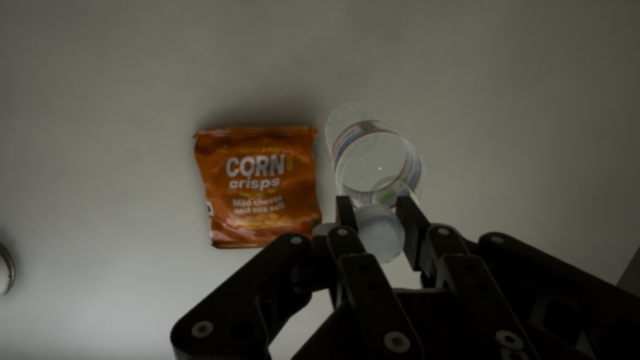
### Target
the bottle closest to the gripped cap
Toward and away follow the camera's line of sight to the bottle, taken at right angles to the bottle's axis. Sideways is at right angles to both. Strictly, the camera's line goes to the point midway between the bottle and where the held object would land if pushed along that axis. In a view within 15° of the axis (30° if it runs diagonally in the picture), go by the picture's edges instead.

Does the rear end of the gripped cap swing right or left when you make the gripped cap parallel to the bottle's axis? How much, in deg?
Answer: 2.3° left

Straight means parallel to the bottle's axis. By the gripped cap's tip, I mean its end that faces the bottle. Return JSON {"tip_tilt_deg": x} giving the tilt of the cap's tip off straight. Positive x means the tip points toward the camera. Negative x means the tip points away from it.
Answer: {"tip_tilt_deg": -4.9}

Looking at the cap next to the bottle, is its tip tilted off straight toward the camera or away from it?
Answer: Its tip is tilted off away from the camera.

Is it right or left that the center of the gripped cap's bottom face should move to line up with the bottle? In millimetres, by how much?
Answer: 17.8 mm right

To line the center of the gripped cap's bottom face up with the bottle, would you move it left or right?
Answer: Right

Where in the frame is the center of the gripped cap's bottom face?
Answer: [372, 228]

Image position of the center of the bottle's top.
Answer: [392, 198]

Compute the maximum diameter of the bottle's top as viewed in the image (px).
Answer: 48

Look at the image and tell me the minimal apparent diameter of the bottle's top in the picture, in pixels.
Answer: 41

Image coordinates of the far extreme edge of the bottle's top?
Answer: [401, 217]

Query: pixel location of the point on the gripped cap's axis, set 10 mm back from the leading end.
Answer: [376, 237]

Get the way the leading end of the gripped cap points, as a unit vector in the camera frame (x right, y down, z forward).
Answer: [-0.05, -0.29, 0.95]

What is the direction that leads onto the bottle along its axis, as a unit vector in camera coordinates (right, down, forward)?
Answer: [-0.05, -0.38, 0.92]

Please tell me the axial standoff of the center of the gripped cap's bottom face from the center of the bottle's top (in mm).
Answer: 34.7

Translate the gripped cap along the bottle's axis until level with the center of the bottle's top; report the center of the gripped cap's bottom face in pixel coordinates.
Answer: [361, 199]

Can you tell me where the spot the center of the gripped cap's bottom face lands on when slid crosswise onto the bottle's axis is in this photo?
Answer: [409, 227]

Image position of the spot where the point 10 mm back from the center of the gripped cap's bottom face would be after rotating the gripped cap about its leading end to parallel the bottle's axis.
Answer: [376, 239]
